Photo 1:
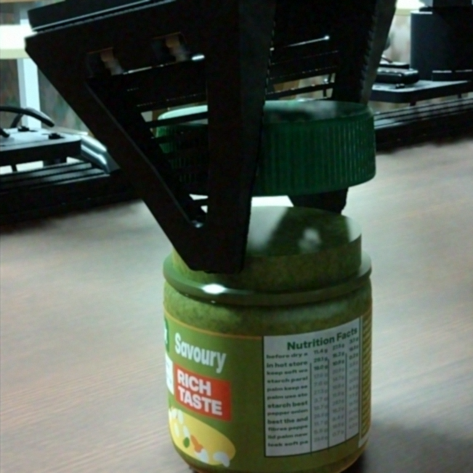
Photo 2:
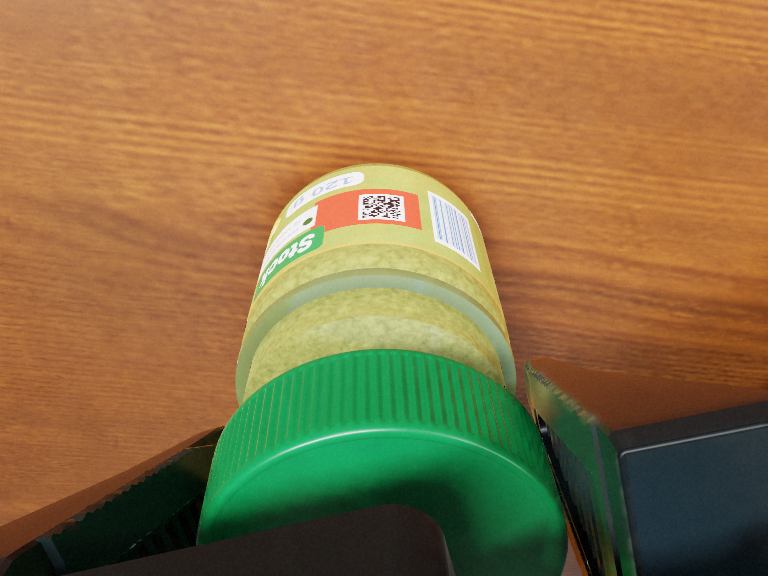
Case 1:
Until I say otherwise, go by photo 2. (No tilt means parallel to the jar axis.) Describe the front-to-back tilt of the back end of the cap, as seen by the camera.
Leaning toward the camera
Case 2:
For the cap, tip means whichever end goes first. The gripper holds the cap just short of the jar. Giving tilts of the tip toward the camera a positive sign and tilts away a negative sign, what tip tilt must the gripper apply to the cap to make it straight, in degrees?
+3°
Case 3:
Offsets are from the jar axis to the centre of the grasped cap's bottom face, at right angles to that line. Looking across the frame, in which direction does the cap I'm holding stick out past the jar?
To the right.
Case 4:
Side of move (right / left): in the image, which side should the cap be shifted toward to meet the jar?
Left
